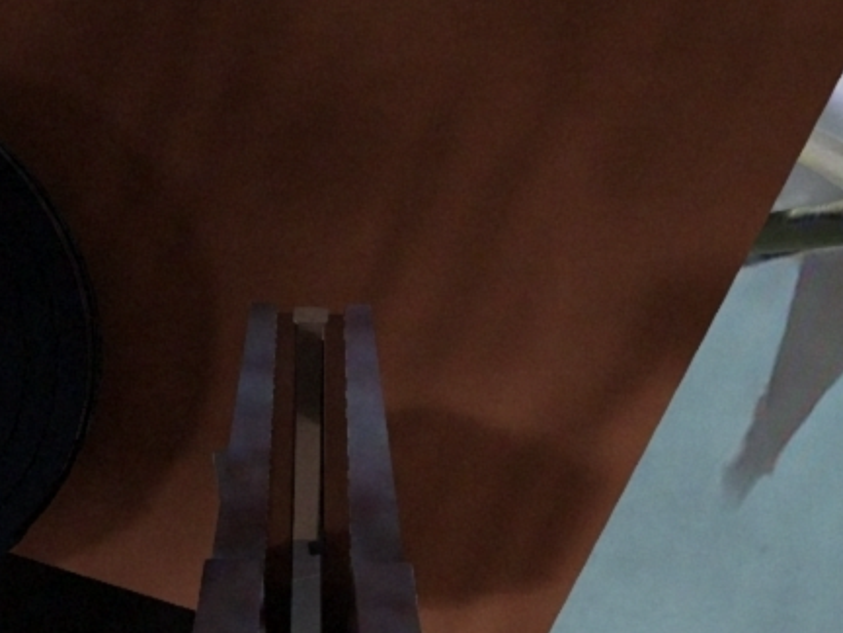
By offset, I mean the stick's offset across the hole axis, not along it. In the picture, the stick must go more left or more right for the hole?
More right

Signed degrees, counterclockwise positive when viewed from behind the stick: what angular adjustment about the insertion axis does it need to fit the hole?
+12.8

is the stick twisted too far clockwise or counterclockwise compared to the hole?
clockwise

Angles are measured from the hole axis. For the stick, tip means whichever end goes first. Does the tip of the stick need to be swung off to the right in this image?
Yes.

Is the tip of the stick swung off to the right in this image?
No.

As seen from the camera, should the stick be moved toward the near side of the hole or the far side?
near

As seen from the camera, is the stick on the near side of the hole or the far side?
far

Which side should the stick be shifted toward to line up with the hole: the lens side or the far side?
the lens side

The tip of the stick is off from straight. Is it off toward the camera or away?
away

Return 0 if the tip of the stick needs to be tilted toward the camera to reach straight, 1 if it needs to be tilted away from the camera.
0

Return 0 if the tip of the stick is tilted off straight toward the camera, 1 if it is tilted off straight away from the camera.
1
